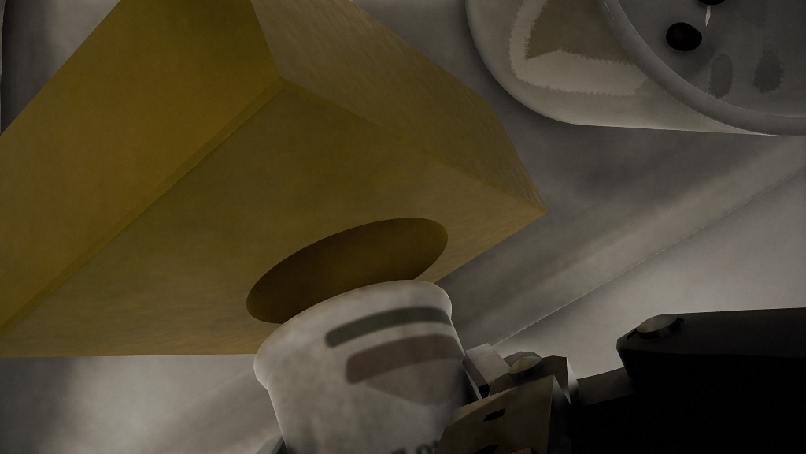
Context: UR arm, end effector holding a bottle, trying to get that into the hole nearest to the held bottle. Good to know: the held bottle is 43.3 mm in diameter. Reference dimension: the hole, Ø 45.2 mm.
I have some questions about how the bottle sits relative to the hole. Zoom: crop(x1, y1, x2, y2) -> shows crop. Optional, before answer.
crop(120, 94, 480, 454)
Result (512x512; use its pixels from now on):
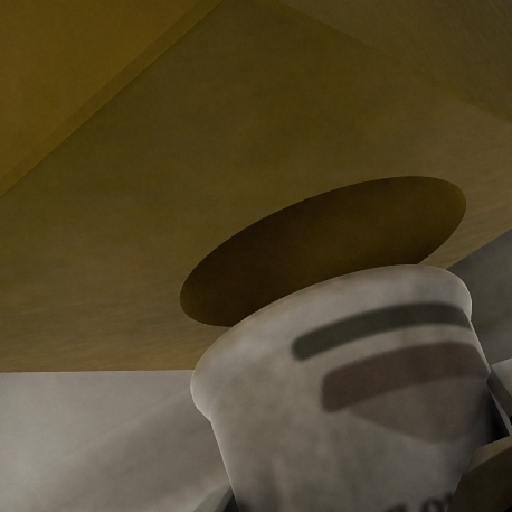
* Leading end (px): [332, 340]
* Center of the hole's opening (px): [328, 258]
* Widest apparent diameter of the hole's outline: 304 px
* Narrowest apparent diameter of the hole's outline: 110 px
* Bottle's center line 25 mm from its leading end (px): [390, 501]
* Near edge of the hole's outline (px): [308, 198]
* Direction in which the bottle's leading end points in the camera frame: [-0.36, -0.81, 0.47]
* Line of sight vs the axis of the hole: 69 deg
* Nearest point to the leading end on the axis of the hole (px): [353, 323]
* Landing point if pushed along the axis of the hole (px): [308, 276]
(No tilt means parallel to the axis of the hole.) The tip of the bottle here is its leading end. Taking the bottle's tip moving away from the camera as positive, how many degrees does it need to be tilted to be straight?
-5°
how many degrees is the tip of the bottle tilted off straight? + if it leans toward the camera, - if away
-5°
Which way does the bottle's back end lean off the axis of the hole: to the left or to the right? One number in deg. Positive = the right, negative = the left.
0
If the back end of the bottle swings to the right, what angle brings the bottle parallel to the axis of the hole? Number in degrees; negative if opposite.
0
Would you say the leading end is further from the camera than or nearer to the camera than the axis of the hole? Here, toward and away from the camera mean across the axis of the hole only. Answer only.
Further
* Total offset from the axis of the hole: 0.57 cm
